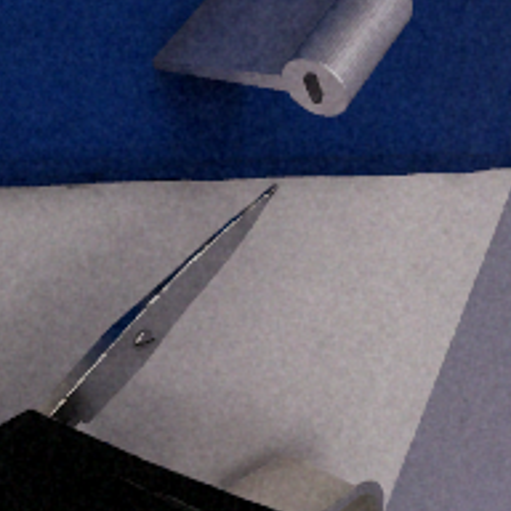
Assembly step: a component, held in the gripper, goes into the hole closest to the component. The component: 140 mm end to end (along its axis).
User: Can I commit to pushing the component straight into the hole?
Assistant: No. Swing the component's tail end 6 deg right, pivoting on its leading end. Move the component 6.3 mm left and 4.4 mm closer to the camera. Then push it straight in.

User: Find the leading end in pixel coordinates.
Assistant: (276, 185)

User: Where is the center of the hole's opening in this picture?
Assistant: (313, 88)

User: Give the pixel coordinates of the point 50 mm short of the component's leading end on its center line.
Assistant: (127, 346)

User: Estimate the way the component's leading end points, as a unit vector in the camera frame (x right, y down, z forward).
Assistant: [0.67, -0.71, 0.24]

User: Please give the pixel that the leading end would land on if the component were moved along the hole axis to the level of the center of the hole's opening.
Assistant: (328, 113)

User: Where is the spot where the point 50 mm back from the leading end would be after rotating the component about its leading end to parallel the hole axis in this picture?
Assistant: (148, 363)
